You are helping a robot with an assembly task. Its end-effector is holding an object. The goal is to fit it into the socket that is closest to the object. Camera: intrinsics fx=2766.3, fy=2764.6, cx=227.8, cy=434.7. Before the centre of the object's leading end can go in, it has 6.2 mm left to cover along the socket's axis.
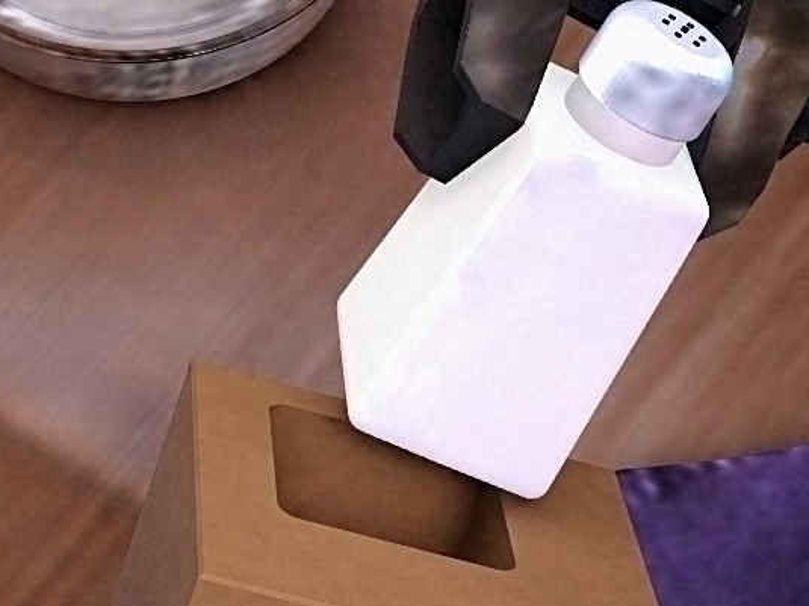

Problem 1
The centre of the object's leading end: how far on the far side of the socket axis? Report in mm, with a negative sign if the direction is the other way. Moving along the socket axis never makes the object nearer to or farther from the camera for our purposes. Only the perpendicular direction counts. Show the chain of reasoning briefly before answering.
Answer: Leading end at (432,405), socket at (389,484)
Gap along the axis ≈ 6.2 mm
Pushed straight in, it lands at (420,438)
Its miss has a component of 54.1 px farther from the camera
Scale that way ≈ 2.62 px/mm
Offset = 54.1 / 2.62 = 20.6 mm
So: 20.6
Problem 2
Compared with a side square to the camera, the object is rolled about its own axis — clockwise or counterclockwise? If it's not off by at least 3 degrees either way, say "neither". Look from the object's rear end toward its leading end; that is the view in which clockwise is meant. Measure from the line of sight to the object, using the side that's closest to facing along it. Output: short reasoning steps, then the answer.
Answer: Across its leading end, its midline runs from (337,367) to (525,443)
Square to the camera, that would run from (342,345) to (523,466)
So it's rolled about 23° counterclockwise
So: counterclockwise
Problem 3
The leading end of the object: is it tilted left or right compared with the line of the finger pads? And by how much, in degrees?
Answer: right, 1 degree
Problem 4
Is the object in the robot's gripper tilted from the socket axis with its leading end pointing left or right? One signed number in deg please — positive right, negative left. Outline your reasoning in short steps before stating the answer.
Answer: Leading end at (432,405)
50 mm back along its center line: (594,165)
If it were straight, that would be at (538,125)
The difference has a component of 66.1 px right
At about 6.57 px/mm, that's 66.1 / 6.57 = 10.1 mm
Its rear end leans asin(10.1 / 50) = 12° that way, so its leading end points left
So: -12
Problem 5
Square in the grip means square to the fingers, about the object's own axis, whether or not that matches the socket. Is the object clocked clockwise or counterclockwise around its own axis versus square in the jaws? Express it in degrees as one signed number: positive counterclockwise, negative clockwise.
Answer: 7
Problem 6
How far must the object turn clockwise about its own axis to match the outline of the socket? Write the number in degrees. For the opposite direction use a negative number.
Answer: 4
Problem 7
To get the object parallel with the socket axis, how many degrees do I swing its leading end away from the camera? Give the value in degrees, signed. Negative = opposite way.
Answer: -6
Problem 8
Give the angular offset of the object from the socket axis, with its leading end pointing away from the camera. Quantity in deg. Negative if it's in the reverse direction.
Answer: 6
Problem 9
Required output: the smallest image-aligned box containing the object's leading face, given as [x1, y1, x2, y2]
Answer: [331, 306, 538, 509]
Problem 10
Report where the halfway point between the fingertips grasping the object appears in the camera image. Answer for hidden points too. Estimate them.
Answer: (566,207)
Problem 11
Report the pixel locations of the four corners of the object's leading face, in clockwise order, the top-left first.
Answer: (331,306), (513,382), (538,509), (344,431)
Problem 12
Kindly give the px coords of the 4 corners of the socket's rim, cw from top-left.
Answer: (268,400), (490,458), (519,575), (278,513)
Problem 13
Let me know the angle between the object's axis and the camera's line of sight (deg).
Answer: 62 degrees
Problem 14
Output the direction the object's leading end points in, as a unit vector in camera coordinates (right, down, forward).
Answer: [-0.45, 0.73, 0.52]
